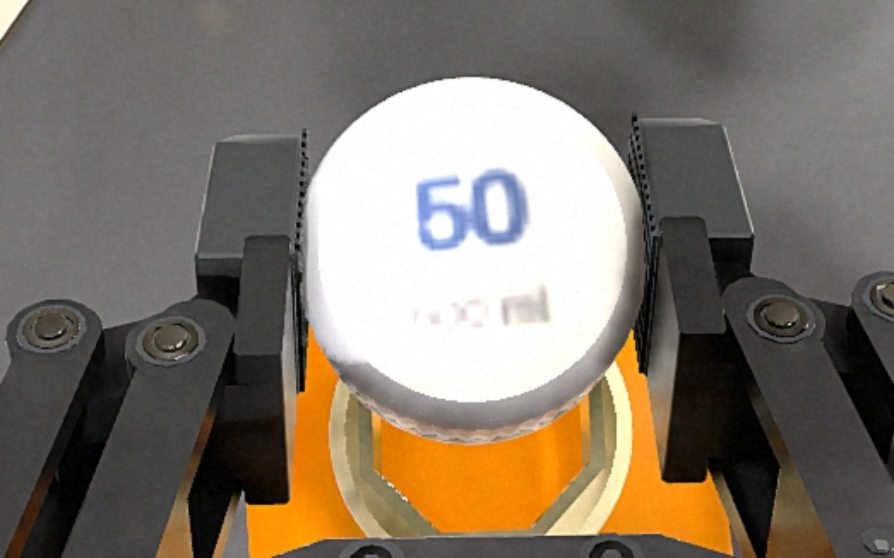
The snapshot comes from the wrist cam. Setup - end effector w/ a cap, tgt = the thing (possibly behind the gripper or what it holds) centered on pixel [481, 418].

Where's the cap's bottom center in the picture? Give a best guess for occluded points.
[470, 278]

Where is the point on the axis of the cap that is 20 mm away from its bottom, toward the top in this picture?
[472, 246]

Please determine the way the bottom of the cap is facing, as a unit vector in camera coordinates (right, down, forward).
[-0.02, 0.29, 0.96]

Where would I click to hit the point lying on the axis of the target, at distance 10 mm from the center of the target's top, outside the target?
[481, 411]

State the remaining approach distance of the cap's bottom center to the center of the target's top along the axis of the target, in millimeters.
Unclear when looking along the axis: probably 0 to 20 mm. A side view would help.

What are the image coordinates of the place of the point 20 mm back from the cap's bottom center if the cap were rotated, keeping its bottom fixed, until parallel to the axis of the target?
[469, 247]

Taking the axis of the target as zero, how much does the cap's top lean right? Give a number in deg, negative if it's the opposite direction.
0.8

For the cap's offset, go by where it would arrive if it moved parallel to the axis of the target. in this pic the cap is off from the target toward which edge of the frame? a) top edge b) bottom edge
a

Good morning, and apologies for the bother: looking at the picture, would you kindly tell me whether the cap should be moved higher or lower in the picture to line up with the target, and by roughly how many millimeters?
Lower, by 13.3 mm
